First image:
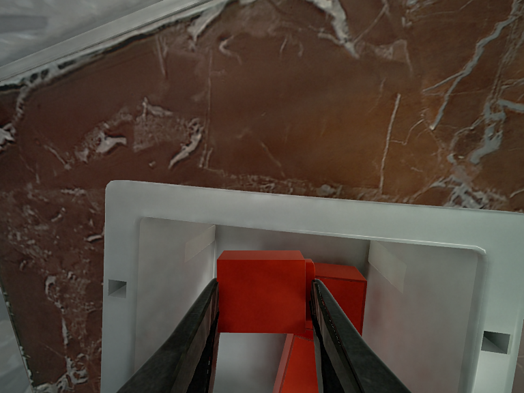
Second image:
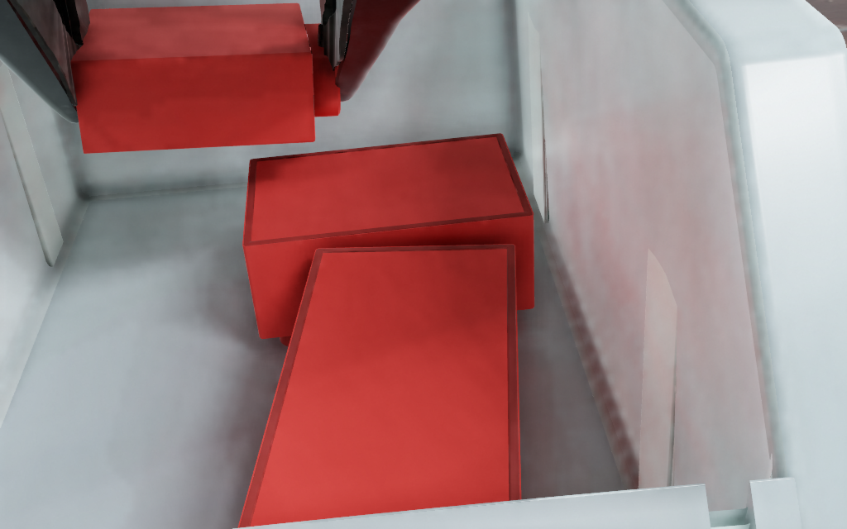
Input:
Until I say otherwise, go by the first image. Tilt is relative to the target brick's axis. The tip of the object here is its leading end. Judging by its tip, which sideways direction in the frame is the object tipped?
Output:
Left
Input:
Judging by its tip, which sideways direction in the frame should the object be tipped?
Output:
Right
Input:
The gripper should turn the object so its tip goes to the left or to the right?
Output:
So the tip goes to the right.
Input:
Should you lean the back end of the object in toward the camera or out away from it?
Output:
away
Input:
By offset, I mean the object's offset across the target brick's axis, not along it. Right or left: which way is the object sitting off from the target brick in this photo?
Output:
left
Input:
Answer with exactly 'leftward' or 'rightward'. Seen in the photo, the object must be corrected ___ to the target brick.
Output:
rightward
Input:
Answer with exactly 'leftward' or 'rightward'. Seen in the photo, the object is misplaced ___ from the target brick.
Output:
leftward
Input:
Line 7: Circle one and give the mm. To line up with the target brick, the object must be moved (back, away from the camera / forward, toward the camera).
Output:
Back, away from the camera, 18 mm
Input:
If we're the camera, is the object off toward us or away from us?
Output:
toward us
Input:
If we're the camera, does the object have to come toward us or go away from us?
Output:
away from us
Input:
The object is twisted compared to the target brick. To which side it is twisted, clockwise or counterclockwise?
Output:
Counterclockwise
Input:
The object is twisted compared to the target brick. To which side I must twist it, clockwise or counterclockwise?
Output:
Clockwise
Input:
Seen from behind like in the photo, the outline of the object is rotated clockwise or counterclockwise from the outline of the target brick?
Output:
counterclockwise
